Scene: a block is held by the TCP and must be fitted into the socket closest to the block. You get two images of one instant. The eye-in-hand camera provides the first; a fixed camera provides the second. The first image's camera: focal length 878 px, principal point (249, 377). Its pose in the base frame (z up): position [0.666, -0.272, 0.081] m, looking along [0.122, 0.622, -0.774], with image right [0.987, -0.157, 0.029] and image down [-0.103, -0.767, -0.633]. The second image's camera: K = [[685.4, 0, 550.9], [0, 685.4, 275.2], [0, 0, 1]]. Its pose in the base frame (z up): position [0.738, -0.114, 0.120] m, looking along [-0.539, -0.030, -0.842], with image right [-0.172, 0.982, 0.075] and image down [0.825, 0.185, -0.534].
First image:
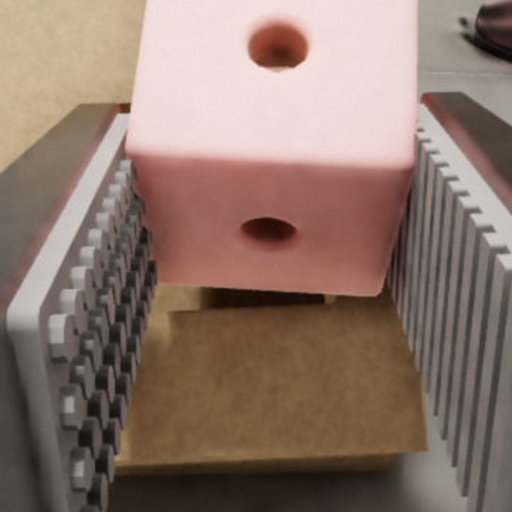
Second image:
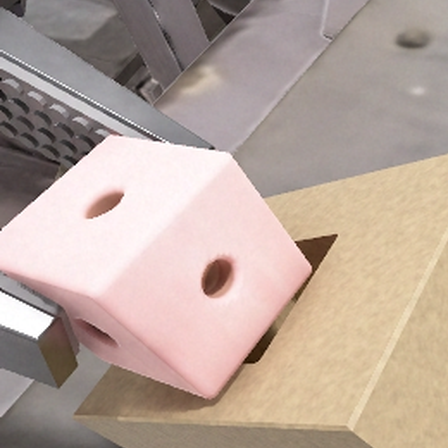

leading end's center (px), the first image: (274, 196)
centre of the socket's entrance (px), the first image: (224, 202)
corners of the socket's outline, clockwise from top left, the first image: (113, 103), (325, 93), (337, 303), (120, 313)
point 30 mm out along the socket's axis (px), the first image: (216, 121)
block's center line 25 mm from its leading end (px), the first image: (277, 71)
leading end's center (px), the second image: (211, 315)
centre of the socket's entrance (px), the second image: (251, 299)
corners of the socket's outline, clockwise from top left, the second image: (245, 250), (339, 233), (257, 363), (161, 367)
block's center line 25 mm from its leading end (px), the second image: (120, 222)
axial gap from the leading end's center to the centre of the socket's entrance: 4 mm
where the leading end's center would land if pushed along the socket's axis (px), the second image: (228, 329)
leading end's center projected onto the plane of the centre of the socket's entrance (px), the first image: (273, 205)
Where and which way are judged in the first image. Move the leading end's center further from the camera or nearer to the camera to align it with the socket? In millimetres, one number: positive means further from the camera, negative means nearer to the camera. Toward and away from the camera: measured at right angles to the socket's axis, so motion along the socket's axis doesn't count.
0
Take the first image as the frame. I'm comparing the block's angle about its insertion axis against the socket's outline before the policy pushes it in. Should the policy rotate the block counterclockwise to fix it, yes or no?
Yes.
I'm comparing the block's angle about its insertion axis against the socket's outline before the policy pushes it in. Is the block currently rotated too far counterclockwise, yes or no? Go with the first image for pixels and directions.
No.
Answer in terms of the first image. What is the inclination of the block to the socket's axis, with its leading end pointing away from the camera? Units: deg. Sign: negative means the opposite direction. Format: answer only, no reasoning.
-16
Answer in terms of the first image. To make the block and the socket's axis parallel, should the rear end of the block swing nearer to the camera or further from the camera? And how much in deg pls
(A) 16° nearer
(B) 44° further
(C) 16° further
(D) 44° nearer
A
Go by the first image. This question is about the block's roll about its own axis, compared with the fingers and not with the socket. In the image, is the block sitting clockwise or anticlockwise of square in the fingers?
clockwise
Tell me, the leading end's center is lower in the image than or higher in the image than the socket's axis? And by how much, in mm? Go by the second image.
lower, 7 mm
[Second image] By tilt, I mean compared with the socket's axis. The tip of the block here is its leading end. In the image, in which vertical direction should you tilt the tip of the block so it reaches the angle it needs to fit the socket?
Up
